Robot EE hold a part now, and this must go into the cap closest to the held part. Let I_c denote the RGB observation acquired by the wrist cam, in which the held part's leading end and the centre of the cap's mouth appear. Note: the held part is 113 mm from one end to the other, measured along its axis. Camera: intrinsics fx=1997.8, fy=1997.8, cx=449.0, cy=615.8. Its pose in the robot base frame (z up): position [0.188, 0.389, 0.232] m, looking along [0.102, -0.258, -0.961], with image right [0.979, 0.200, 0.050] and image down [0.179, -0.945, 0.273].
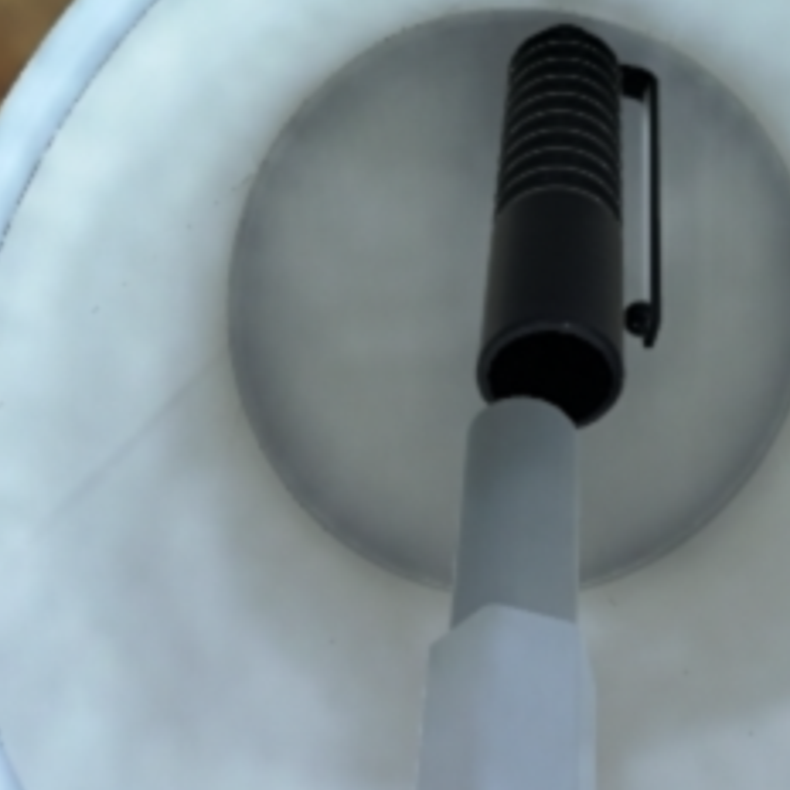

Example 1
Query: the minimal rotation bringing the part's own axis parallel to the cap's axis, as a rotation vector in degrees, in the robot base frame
[8, 1, 1]
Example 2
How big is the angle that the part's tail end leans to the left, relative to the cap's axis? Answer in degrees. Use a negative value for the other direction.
0
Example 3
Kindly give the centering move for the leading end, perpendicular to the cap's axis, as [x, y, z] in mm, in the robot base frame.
[2.5, -2.4, -1.5]
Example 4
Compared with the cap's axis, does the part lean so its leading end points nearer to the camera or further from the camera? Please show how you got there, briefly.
If it were straight, the part would be seen about 43° from end-on
It's seen about 34° from end-on
Its tail end leans 43 - 34 = 9° nearer to the camera, so its leading end points further from the camera
Answer: further
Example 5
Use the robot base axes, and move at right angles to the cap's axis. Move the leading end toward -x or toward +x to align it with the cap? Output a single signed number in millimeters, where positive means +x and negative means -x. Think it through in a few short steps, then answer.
Move to the right ≈ 2.0 mm, along [0.98, 0.16, 0.10]
Move further from the camera ≈ 3.3 mm, along [0.19, -0.83, -0.52]
x: 2.0 × 0.98 + 3.3 × 0.19 = 2.6 mm
Answer: 2.6
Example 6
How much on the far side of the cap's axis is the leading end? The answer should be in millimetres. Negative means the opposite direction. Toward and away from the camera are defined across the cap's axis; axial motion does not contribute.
-3.3
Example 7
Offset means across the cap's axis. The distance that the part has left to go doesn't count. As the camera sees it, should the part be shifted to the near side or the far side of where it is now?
the far side
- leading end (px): [522, 445]
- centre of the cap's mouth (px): [550, 379]
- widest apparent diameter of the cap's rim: 124 px
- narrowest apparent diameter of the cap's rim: 94 px
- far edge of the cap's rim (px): [547, 426]
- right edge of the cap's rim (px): [612, 382]
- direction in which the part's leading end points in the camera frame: [0.05, -0.63, 0.77]
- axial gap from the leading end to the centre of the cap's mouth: 11.8 mm
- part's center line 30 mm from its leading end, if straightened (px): [504, 745]
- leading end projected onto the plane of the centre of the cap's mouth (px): [527, 348]
